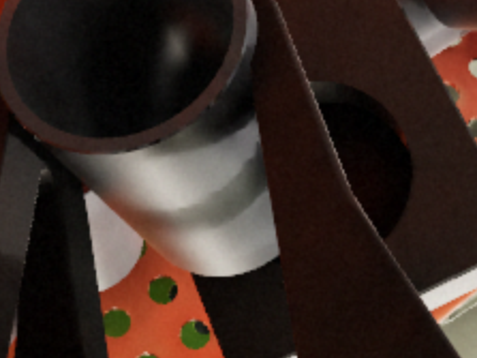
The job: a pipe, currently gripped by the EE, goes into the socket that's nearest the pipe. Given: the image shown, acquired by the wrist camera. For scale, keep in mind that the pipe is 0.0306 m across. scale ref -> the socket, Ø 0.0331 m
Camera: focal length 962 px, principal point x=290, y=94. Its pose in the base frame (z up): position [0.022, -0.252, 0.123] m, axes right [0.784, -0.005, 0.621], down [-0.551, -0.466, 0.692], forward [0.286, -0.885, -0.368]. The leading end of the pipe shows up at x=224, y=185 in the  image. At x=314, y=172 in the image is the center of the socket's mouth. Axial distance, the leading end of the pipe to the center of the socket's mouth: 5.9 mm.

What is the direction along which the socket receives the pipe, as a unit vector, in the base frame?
[0.22, -0.98, 0.00]

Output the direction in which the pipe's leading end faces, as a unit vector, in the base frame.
[0.15, -0.99, 0.05]

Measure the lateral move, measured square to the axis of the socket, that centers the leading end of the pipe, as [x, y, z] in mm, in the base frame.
[12.7, 2.9, 6.6]

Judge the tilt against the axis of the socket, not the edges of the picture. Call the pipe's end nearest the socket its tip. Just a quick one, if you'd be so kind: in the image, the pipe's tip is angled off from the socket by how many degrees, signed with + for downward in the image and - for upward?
+5°

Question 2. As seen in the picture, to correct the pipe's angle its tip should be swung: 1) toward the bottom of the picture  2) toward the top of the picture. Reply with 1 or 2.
2

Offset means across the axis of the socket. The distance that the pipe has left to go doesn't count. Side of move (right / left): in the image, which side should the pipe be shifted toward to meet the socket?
Right

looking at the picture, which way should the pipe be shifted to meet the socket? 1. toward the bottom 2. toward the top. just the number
2

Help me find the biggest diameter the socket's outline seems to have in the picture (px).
194 px

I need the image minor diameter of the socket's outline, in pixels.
185 px

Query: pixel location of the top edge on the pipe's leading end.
x=228, y=101

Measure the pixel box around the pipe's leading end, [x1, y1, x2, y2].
[135, 101, 315, 276]

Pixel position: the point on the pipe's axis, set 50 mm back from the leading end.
x=132, y=49

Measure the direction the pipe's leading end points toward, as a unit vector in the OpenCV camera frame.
[0.16, 0.41, 0.90]

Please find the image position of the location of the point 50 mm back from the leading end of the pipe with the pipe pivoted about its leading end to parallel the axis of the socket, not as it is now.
x=121, y=81

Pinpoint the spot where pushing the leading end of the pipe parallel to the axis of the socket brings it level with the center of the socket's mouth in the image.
x=232, y=193
